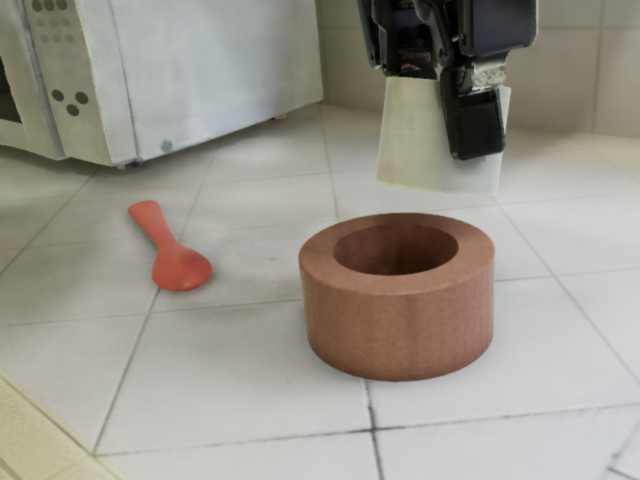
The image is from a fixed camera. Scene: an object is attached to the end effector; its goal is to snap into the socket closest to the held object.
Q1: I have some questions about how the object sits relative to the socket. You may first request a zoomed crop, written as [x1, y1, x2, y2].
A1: [230, 0, 600, 370]
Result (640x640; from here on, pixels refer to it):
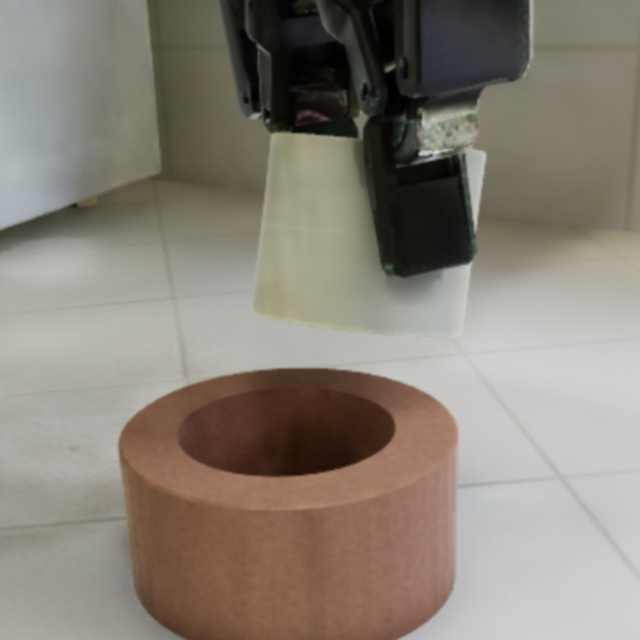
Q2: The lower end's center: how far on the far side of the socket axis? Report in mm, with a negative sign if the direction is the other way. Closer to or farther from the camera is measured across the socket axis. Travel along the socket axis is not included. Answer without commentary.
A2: 20.6
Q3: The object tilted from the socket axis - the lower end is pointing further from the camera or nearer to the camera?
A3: Nearer
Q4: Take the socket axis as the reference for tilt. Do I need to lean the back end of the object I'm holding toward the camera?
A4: Yes.
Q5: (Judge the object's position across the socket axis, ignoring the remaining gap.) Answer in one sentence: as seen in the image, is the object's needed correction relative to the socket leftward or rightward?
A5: Its needed correction is leftward.
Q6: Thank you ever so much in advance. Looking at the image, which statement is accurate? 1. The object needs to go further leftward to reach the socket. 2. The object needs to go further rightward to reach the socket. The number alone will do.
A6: 1
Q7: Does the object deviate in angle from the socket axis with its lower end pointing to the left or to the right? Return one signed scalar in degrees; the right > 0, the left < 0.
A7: -9
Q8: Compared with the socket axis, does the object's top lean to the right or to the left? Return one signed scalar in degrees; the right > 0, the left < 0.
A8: 9
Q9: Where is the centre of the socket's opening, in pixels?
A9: (284, 428)
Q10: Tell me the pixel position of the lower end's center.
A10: (354, 323)
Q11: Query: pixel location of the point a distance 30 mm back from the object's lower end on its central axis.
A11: (368, 212)
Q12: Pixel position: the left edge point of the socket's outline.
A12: (177, 431)
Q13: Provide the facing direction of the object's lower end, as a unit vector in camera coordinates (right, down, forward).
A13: [-0.10, 0.98, 0.17]
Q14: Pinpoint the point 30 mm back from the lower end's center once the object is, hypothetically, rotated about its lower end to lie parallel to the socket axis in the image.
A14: (352, 215)
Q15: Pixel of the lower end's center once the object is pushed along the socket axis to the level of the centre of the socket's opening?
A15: (356, 395)
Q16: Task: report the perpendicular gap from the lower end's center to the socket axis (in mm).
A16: 28.4 mm
